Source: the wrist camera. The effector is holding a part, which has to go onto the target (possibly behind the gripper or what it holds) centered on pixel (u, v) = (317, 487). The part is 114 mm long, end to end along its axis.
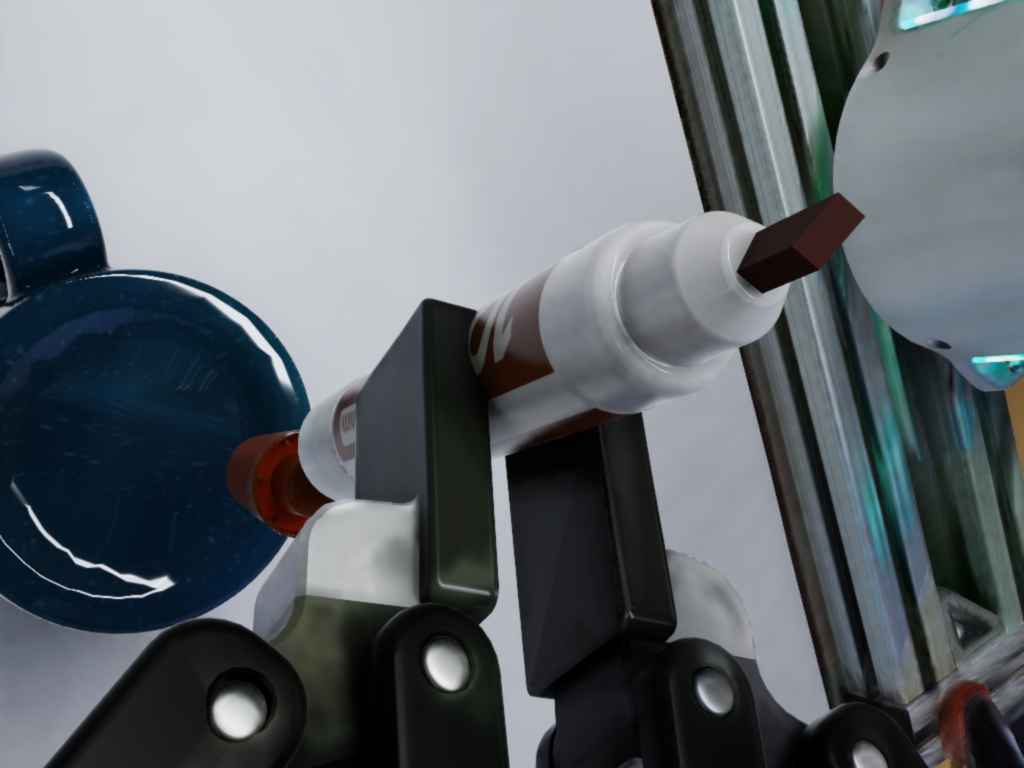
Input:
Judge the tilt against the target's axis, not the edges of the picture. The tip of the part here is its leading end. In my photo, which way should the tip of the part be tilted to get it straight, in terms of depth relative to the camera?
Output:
Toward the camera
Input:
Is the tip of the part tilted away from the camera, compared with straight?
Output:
Yes
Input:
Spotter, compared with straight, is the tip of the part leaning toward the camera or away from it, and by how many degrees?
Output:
Away from the camera, 6°
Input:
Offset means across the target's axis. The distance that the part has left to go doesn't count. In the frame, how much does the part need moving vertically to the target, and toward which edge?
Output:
7.4 mm, toward the bottom edge
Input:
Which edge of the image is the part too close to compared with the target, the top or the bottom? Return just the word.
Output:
top
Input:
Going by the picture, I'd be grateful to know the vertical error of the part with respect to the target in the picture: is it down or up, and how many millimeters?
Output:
Up, 7.4 mm
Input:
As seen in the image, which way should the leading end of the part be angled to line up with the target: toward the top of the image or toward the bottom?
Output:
top
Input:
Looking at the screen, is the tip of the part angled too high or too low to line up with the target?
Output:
Too low
